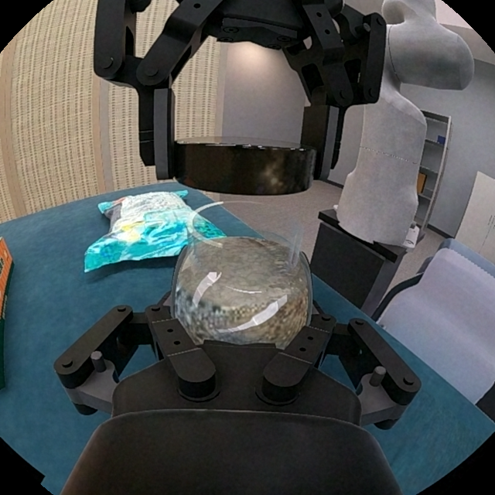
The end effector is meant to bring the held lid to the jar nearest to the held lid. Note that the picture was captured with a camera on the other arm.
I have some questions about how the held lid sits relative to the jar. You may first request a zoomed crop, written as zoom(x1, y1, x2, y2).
zoom(150, 100, 350, 300)
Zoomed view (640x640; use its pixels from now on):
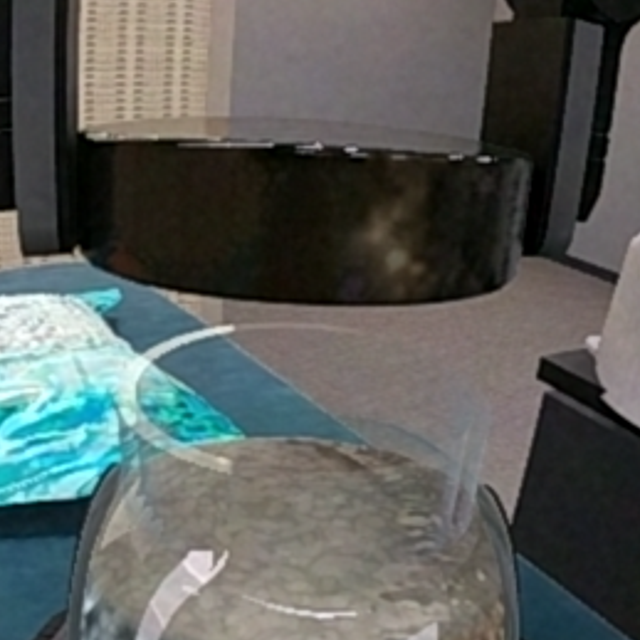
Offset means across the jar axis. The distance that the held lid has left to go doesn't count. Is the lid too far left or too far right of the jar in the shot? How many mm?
Left, 2 mm
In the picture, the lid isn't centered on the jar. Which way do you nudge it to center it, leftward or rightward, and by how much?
Rightward, 2 mm
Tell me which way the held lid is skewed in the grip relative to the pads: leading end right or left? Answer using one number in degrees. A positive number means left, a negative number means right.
0
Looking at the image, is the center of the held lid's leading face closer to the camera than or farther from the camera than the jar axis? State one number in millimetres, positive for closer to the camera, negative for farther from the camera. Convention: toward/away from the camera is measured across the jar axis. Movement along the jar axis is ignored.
-2
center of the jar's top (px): [305, 383]
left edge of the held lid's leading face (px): [88, 236]
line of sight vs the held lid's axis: 77°
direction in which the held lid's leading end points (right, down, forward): [-0.06, 0.85, 0.52]
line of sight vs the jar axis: 66°
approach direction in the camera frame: [-0.07, 0.85, 0.52]
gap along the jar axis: 23 mm
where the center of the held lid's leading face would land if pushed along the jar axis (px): [290, 379]
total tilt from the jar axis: 0°
